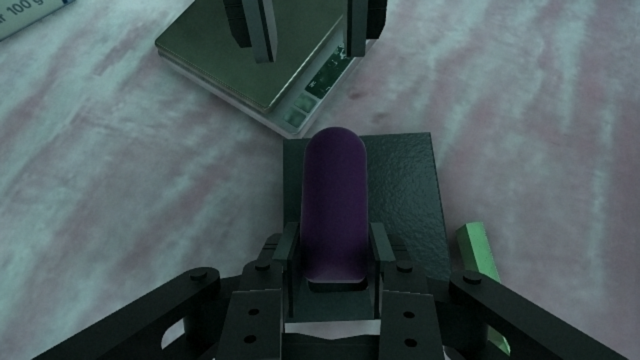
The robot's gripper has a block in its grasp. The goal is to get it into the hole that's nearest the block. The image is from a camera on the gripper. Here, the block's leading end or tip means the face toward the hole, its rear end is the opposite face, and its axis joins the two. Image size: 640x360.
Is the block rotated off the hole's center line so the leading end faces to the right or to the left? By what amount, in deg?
right, 1°
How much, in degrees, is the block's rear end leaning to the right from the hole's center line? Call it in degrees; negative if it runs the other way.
-1
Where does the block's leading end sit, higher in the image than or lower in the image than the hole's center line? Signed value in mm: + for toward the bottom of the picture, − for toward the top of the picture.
-1.8
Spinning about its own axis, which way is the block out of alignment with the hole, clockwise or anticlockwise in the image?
It's out clockwise.
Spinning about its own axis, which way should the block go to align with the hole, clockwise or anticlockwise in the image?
It should go anticlockwise.
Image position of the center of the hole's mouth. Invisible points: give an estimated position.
(335,222)
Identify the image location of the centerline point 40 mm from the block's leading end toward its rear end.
(334,186)
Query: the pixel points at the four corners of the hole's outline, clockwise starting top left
(303,163), (360,160), (371,290), (306,293)
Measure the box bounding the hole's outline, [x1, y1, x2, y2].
[303, 160, 371, 293]
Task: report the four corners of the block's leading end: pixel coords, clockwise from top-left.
(308,153), (362,153), (365,283), (304,282)
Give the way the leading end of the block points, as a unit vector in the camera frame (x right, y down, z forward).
[0.05, 0.35, 0.94]
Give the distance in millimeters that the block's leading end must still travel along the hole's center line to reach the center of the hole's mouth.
Can't tell exactly from nearly end-on: about 0 to 18 mm. A look from the side would settle it.
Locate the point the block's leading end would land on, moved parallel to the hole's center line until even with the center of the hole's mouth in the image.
(335,219)
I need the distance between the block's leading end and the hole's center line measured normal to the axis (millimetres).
1.8 mm
